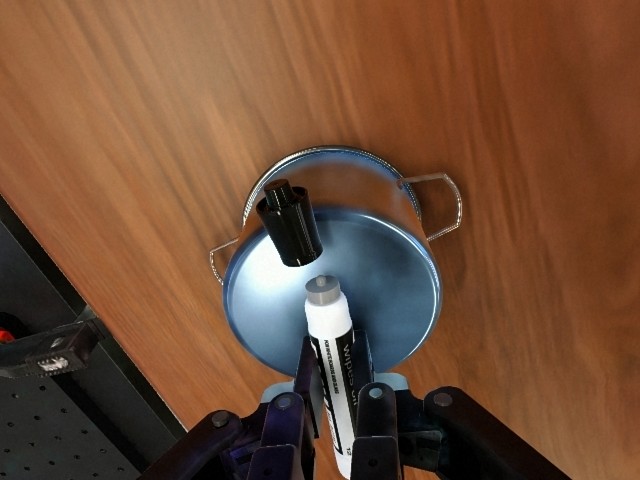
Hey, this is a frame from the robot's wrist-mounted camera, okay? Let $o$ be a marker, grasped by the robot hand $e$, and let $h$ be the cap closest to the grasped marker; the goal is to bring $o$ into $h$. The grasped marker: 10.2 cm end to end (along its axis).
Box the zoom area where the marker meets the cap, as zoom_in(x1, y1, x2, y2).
zoom_in(240, 200, 400, 360)
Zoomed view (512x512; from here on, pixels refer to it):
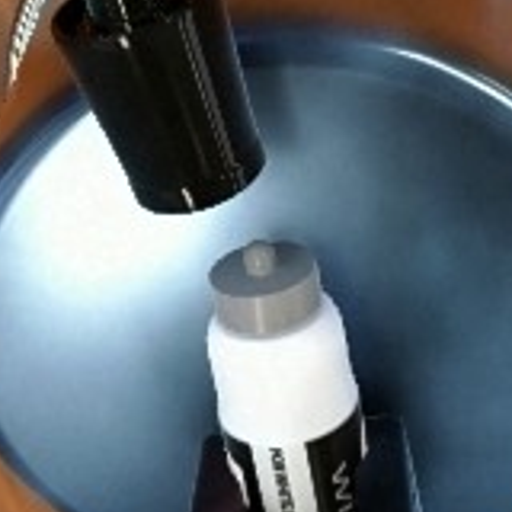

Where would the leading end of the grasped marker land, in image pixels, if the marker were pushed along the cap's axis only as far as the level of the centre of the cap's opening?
(226, 158)

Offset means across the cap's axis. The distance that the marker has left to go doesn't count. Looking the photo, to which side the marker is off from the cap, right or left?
Right

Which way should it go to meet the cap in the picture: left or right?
Left

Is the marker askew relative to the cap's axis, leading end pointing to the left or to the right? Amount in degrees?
8.2 degrees right

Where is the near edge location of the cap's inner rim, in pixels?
(211, 206)

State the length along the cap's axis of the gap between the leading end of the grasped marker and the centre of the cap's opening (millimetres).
11.7

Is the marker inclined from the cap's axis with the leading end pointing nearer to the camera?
No

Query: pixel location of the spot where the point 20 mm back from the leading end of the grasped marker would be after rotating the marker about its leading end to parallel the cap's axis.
(304, 369)

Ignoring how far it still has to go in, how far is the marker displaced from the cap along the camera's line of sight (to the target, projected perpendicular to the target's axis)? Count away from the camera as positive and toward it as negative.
+1.8 mm

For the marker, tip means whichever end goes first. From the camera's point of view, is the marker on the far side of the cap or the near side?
The far side

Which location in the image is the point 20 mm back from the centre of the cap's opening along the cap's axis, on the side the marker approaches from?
(253, 313)

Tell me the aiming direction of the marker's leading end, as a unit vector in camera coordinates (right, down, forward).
[-0.17, -0.90, -0.40]

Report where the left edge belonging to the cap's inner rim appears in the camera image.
(141, 198)

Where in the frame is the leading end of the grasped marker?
(256, 240)

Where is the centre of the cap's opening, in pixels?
(200, 175)
